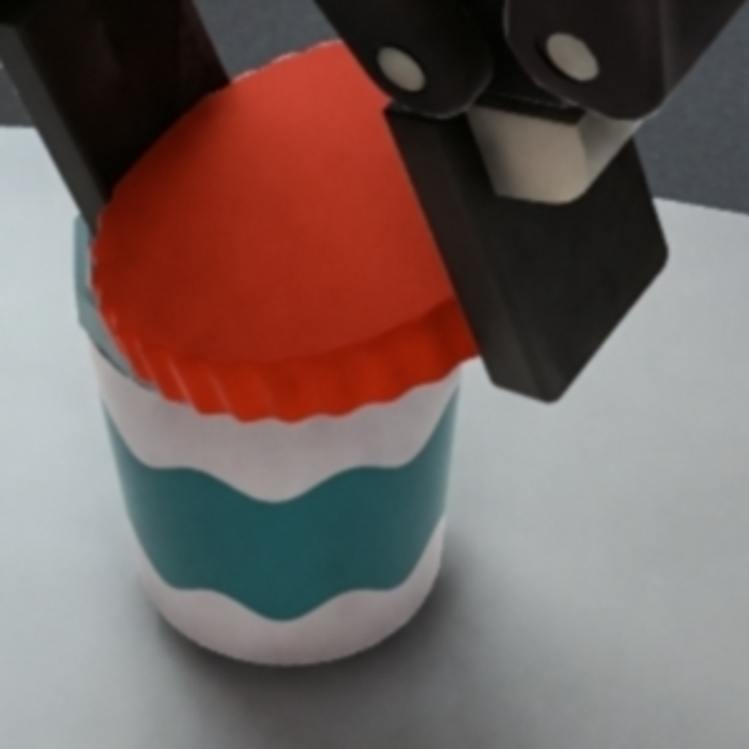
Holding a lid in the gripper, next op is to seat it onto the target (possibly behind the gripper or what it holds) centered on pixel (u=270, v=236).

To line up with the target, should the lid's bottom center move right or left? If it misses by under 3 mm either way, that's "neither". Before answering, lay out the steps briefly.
Bottom at [345, 243], target at [270, 236]
Gap along the axis ≈ 12.3 mm
Pushed straight on, it lands at [347, 331]
Its miss has a component of 73.4 px right
Scale that way ≈ 9.14 px/mm
Offset = 73.4 / 9.14 = 8.0 mm
Answer: left

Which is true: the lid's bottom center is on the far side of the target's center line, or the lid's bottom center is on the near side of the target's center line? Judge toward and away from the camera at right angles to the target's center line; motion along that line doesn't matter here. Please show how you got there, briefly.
Bottom at [345, 243], target at [270, 236]
Gap along the axis ≈ 12.3 mm
Pushed straight on, it lands at [347, 331]
Its miss has a component of 97.4 px to the near side
Scale that way ≈ 5.95 px/mm
Offset = 97.4 / 5.95 = 16.4 mm
Answer: near side
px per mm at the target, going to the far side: 5.7
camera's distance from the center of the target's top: 26.0 cm
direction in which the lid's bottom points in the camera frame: [0.38, 0.73, 0.57]
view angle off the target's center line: 50°
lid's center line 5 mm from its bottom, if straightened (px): [343, 205]
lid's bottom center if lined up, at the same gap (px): [265, 150]
